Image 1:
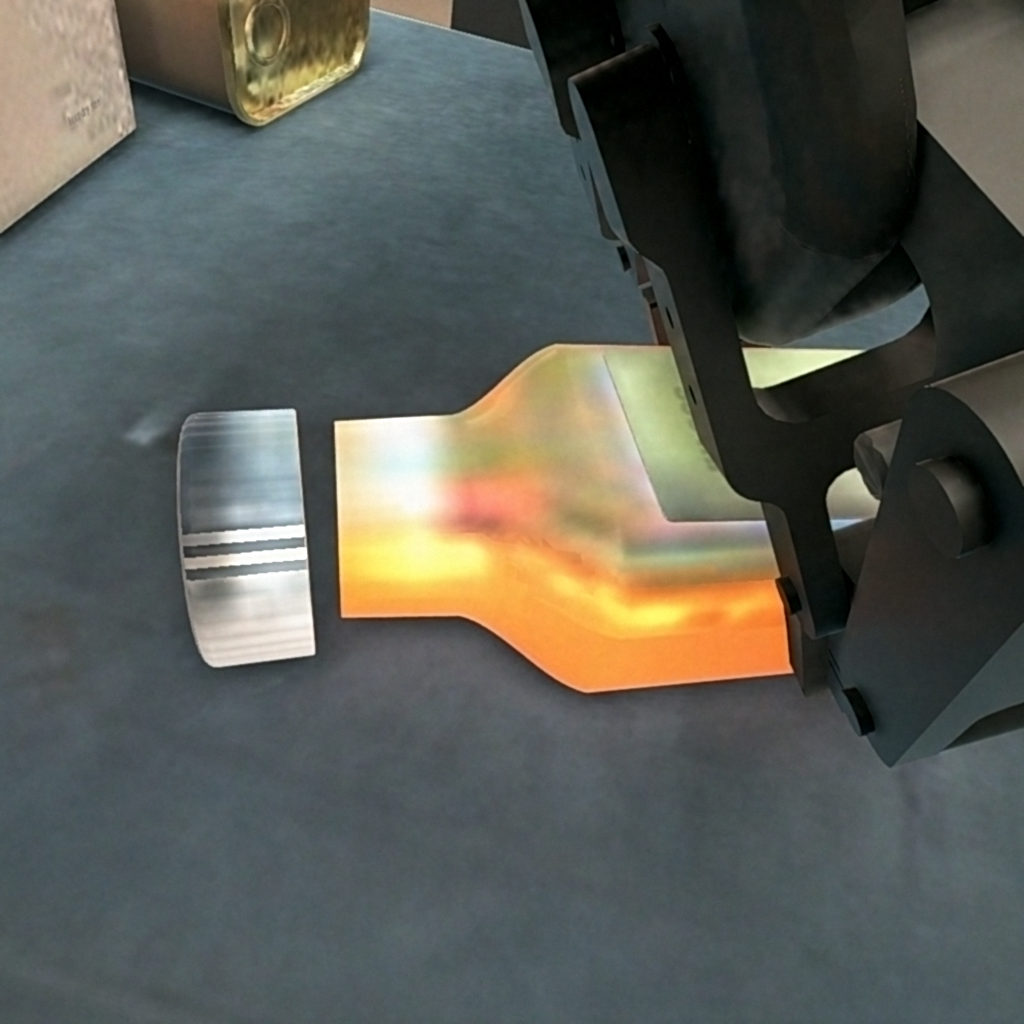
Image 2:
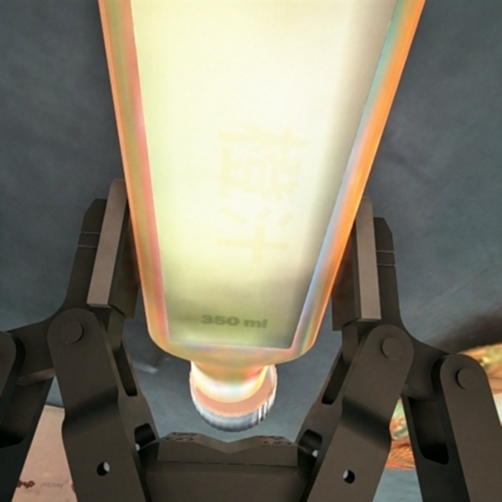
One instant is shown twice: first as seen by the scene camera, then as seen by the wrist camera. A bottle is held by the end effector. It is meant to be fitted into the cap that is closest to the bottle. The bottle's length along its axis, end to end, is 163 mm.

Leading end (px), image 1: [338, 519]
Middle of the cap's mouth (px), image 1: [304, 531]
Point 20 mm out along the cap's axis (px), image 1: [424, 521]
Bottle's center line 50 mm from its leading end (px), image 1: [614, 509]
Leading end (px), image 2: [229, 367]
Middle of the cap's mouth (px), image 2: [233, 374]
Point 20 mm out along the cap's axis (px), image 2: [232, 348]
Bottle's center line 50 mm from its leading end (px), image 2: [235, 292]
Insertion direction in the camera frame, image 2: [-0.02, 0.76, 0.65]
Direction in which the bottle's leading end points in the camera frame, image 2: [-0.08, 0.75, 0.65]
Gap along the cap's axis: 5.6 mm
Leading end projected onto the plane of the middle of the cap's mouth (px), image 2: [229, 374]
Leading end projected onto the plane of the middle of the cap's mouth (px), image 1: [304, 522]
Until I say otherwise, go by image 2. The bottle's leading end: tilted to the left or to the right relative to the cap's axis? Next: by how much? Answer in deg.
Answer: Left, 3°
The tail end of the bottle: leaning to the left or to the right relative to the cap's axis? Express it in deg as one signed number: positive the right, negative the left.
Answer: 3
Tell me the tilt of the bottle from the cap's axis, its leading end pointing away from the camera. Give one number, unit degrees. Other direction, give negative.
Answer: 0
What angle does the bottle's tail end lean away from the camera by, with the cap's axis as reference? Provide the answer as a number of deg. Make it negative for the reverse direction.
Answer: 0
